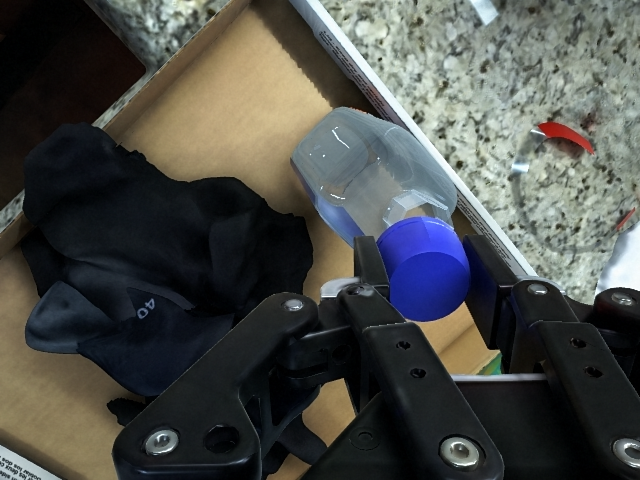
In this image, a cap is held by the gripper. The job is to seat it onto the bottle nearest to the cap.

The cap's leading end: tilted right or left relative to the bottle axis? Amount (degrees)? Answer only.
Right, 9°
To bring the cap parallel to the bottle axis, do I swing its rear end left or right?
Right
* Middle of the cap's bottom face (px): (415, 257)
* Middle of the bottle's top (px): (424, 229)
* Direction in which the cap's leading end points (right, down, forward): [-0.01, -0.41, 0.91]
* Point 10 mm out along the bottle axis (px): (433, 236)
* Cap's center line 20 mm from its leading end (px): (427, 285)
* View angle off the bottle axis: 28°
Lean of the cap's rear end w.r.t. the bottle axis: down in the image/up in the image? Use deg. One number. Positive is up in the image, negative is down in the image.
-5
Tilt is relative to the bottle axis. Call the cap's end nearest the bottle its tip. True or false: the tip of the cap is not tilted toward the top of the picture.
False
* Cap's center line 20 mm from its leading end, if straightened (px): (438, 279)
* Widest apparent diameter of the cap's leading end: 92 px
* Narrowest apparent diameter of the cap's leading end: 79 px
